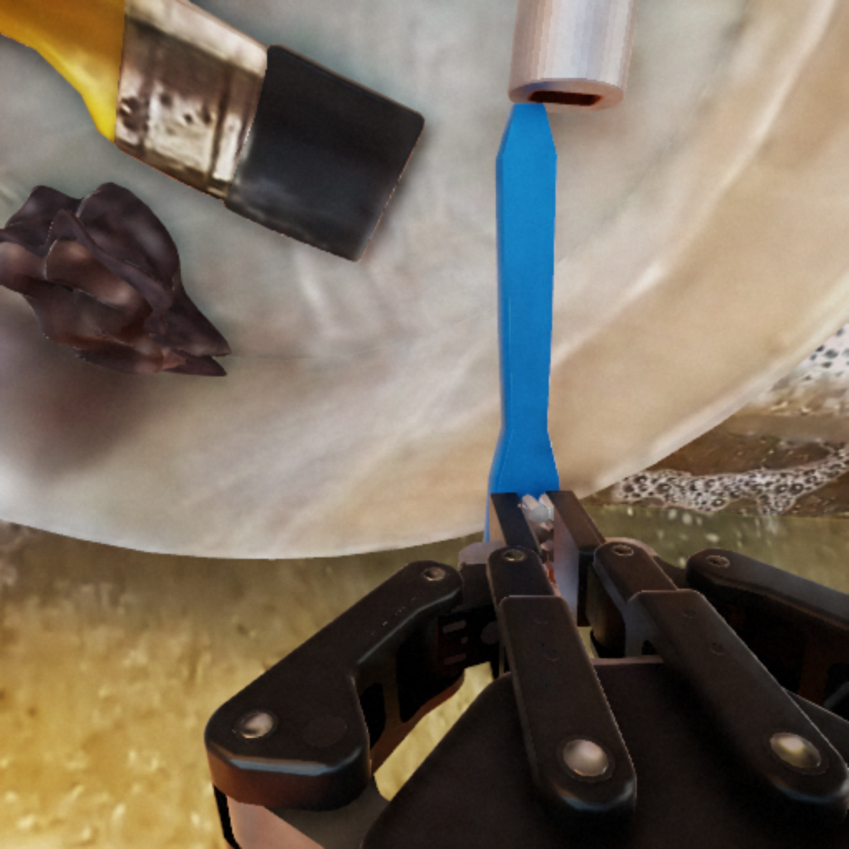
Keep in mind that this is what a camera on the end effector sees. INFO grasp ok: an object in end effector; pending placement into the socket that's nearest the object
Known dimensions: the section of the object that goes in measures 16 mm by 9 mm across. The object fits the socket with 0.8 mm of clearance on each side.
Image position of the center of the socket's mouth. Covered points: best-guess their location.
(564, 98)
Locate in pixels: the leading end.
(526, 106)
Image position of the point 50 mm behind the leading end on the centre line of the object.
(525, 297)
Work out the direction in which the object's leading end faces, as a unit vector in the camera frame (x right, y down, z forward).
[-0.03, -0.98, -0.21]
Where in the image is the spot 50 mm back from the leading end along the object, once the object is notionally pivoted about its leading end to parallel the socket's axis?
(505, 296)
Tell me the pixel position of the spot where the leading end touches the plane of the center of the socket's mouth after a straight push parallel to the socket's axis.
(527, 97)
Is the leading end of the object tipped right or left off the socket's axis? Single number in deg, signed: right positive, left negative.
-7
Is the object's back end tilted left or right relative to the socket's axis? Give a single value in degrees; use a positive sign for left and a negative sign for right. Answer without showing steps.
-7
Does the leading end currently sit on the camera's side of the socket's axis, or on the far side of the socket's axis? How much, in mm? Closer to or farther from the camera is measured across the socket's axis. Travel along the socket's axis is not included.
Far side, 0.6 mm
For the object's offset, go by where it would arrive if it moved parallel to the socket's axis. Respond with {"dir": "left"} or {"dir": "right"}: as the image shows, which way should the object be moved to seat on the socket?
{"dir": "right"}
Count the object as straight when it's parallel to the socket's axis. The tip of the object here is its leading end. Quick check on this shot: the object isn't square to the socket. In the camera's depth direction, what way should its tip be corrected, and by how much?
Toward the camera, 3°
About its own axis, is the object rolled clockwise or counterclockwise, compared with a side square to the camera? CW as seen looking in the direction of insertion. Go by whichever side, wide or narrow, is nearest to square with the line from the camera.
Clockwise
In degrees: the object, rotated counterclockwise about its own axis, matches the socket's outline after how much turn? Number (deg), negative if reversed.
5
